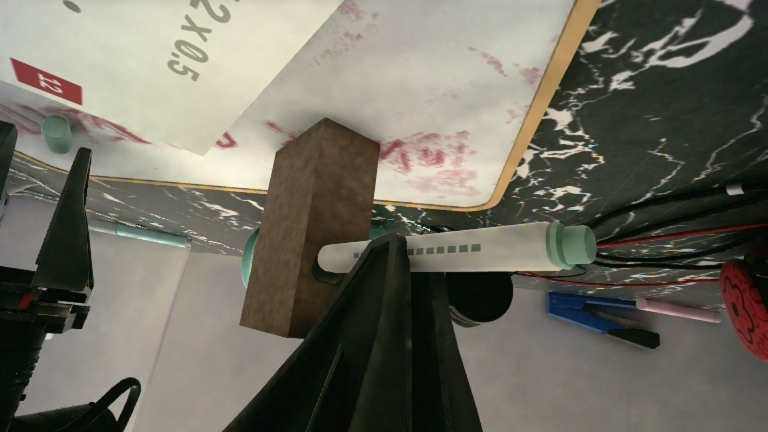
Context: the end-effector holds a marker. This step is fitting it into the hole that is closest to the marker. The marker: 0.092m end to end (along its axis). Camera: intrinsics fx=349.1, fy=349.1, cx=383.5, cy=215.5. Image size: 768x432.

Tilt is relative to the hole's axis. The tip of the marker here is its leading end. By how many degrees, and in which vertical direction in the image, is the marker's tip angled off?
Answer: 2° up
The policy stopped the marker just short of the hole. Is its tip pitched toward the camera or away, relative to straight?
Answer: Its tip is pitched toward the camera.
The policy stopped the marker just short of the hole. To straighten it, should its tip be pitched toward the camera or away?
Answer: Its tip should be pitched away from the camera.
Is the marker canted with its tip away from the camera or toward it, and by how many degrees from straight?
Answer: Tip toward the camera, 4°
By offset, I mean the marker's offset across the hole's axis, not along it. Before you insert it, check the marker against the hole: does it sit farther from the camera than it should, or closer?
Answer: Closer
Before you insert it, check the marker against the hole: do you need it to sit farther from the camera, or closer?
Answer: Farther
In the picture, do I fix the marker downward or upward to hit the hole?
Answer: Fix it downward in the picture.
